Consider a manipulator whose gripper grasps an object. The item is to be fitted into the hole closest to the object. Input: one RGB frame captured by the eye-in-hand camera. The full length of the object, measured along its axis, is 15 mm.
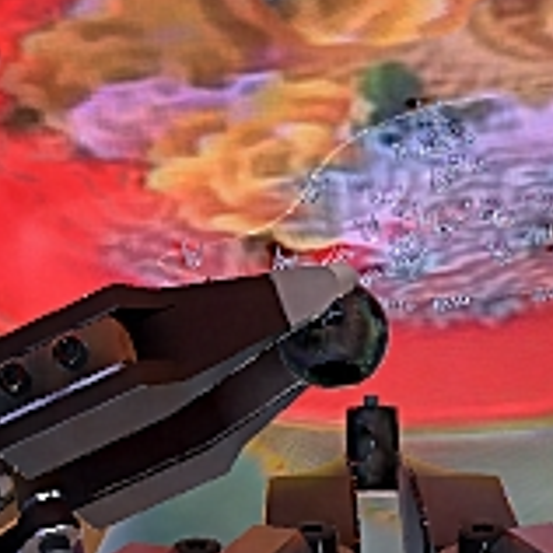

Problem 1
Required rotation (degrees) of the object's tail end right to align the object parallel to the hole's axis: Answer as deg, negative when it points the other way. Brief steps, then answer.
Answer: Leading end at (371, 395)
10 mm back along its center line: (372, 459)
If it were straight, that would be at (373, 455)
The difference has a component of 0.6 px left
At about 6.51 px/mm, that's 0.6 / 6.51 = 0.1 mm
Its tail end leans asin(0.1 / 10) = 1° that way, so its leading end points right
Answer: 1
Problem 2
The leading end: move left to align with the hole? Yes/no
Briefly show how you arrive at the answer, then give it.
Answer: Leading end at (371, 395), hole at (334, 373)
Gap along the axis ≈ 5.2 mm
Pushed straight in, it lands at (370, 366)
Its miss has a component of 36.4 px right
Scale that way ≈ 6.33 px/mm
Offset = 36.4 / 6.33 = 5.8 mm
Answer: Yes
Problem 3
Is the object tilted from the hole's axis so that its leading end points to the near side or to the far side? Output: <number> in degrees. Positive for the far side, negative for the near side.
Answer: -16
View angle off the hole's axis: 64°
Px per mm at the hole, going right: 6.3
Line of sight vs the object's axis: 82°
